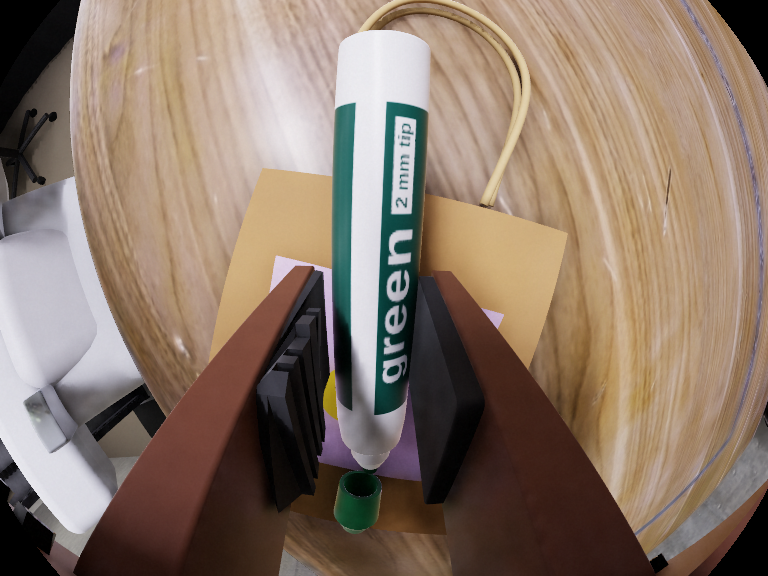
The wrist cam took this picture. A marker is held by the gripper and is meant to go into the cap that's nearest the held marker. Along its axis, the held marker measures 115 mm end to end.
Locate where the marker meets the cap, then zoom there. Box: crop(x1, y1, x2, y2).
crop(270, 390, 450, 570)
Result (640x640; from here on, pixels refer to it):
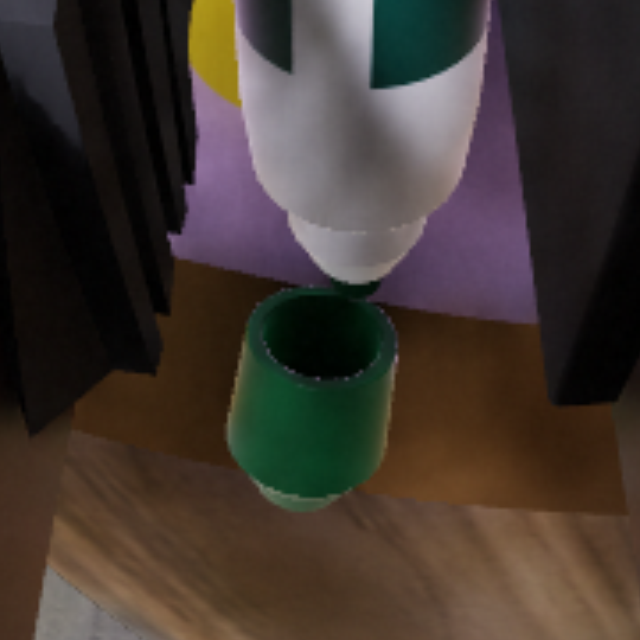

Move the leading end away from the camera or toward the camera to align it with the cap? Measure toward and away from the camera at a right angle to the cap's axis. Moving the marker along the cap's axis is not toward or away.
away

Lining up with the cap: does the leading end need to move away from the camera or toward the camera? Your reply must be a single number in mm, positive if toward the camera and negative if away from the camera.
-5.4

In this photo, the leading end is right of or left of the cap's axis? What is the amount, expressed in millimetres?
right, 2.5 mm

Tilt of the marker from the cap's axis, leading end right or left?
right

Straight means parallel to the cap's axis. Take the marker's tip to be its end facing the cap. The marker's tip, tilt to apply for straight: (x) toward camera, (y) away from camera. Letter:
x
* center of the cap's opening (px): [322, 334]
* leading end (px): [355, 295]
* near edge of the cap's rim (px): [315, 376]
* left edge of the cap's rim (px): [263, 323]
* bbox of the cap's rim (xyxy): [262, 294, 382, 377]
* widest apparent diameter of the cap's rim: 121 px
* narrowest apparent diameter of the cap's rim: 82 px
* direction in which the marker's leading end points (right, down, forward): [-0.04, 0.94, 0.35]
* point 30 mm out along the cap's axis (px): [358, 113]
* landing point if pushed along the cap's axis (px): [341, 374]
